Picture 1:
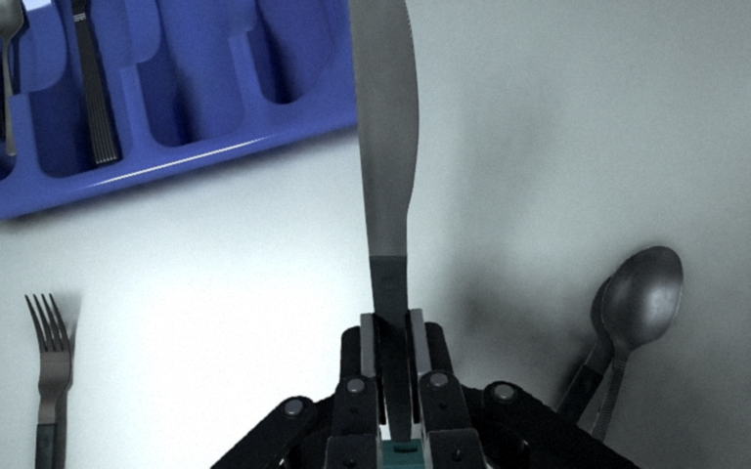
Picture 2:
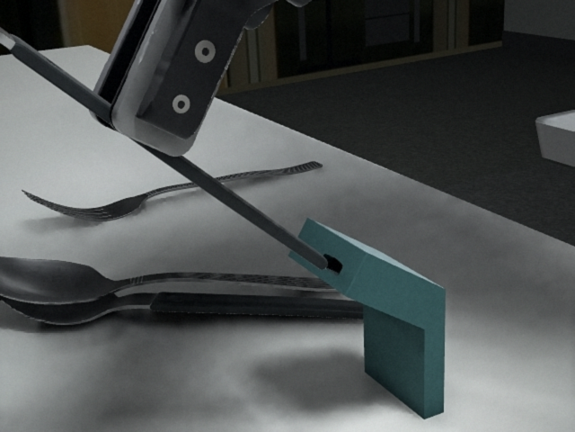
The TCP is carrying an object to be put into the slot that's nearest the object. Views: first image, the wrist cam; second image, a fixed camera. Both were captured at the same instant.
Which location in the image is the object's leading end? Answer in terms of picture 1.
(401,440)

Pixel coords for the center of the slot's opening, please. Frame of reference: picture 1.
(405,449)

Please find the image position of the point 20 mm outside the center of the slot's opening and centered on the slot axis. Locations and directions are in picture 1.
(403,418)

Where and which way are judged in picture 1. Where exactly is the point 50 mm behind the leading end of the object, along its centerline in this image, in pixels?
(396,372)

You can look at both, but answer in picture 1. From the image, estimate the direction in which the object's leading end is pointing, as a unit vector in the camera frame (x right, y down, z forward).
[0.07, 0.82, 0.57]

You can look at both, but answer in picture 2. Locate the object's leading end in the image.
(321,261)

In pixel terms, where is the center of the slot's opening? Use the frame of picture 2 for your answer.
(331,264)

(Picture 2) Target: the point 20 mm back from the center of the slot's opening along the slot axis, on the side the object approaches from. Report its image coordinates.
(283,242)

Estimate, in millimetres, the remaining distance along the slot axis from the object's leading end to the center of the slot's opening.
5.4 mm

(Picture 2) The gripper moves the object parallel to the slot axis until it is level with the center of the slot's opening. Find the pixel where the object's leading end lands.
(333,267)

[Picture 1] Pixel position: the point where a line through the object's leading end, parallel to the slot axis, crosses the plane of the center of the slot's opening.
(401,448)

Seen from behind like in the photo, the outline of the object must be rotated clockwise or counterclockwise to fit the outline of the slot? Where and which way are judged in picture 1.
counterclockwise

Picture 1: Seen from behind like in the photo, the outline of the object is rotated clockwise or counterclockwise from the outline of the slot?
clockwise

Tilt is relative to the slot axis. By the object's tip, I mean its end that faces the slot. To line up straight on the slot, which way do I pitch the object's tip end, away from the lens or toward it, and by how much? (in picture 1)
Toward the lens, 9°

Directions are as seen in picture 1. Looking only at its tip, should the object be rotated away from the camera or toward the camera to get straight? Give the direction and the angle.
Toward the camera, 9°

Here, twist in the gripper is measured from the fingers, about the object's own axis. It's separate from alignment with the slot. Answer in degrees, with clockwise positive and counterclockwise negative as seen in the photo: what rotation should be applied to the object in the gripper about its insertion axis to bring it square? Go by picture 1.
-7°

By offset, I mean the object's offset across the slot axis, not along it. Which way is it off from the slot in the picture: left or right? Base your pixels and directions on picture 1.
Left

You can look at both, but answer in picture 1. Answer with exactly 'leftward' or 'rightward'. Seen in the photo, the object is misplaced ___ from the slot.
leftward

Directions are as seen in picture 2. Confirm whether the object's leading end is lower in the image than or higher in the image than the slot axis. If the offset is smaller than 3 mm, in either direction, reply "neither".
neither

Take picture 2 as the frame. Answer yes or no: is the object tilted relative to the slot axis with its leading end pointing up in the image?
No
